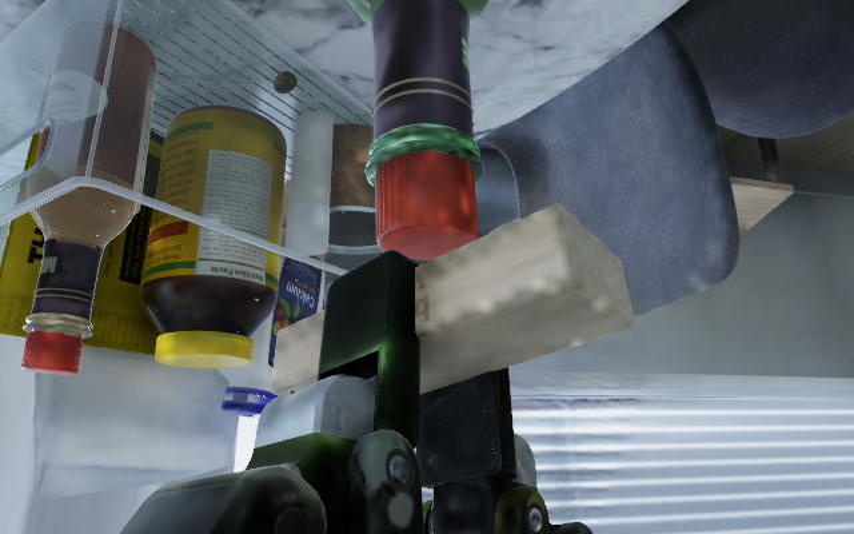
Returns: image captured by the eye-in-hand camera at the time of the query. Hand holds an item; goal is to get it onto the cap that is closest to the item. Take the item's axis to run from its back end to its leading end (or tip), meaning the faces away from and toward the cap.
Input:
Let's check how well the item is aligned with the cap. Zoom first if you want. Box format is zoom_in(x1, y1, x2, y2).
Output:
zoom_in(140, 10, 650, 520)
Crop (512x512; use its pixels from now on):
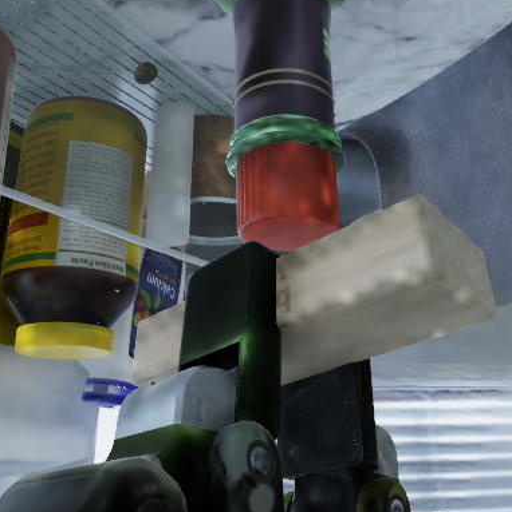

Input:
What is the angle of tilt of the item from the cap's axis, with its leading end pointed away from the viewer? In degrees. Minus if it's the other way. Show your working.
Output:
If it were straight, the item would be seen about 74° from end-on
It's seen about 61° from end-on
Its back end leans 74 - 61 = 13° toward the viewer, so its leading end points away from the viewer
So: 13

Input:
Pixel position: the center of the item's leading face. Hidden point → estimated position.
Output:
(290, 286)

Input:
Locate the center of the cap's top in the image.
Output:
(288, 235)

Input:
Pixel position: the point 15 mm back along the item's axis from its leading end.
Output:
(292, 352)

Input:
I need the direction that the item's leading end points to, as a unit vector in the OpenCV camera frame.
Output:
[-0.02, -0.85, 0.52]

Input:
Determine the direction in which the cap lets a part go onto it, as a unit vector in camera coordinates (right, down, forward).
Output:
[-0.02, -0.95, 0.32]

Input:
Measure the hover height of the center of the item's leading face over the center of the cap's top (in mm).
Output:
11.9 mm

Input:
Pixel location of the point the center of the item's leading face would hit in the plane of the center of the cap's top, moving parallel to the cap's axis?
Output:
(289, 235)
